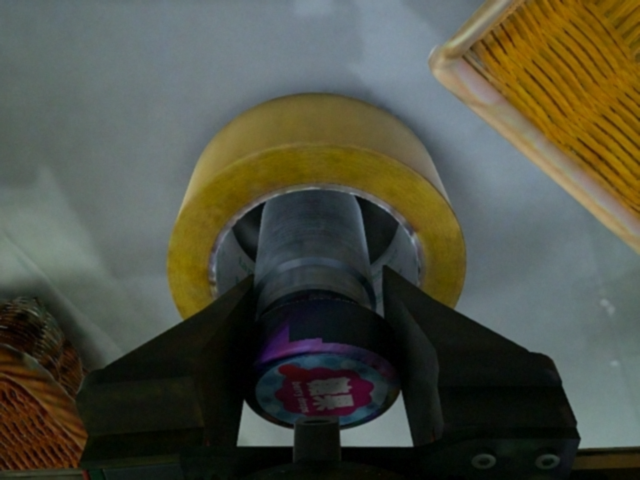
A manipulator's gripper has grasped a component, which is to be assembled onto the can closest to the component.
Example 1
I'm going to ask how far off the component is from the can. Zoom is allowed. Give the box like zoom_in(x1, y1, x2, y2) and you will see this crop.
zoom_in(230, 230, 440, 440)
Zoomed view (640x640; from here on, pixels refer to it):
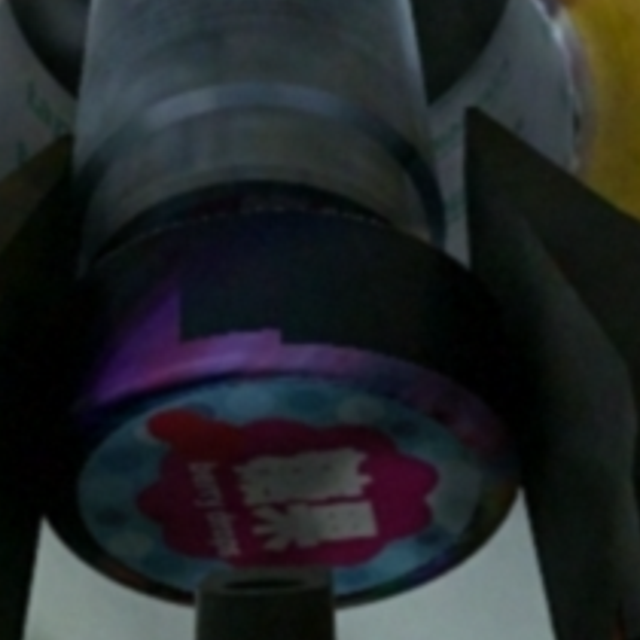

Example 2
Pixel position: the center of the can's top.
(257, 324)

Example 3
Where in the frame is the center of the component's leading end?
(275, 358)

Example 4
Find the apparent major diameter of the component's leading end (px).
463 px

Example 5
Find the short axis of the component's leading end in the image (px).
278 px

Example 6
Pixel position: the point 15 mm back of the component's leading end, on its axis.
(278, 480)

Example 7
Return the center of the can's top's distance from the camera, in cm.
19.6 cm

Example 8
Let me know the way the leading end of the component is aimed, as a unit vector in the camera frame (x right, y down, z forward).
[-0.02, -0.69, 0.73]

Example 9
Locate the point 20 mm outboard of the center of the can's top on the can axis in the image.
(259, 461)

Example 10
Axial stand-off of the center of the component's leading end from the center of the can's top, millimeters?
5.4 mm

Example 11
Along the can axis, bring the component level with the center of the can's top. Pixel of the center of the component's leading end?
(274, 323)

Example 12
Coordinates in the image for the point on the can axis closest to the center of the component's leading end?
(257, 358)

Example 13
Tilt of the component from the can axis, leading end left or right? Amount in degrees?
0°

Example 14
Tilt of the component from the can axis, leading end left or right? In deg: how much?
0°

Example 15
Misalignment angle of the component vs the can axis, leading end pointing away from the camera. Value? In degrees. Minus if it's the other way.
-10

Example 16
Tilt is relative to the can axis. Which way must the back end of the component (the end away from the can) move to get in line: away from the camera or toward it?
Toward it
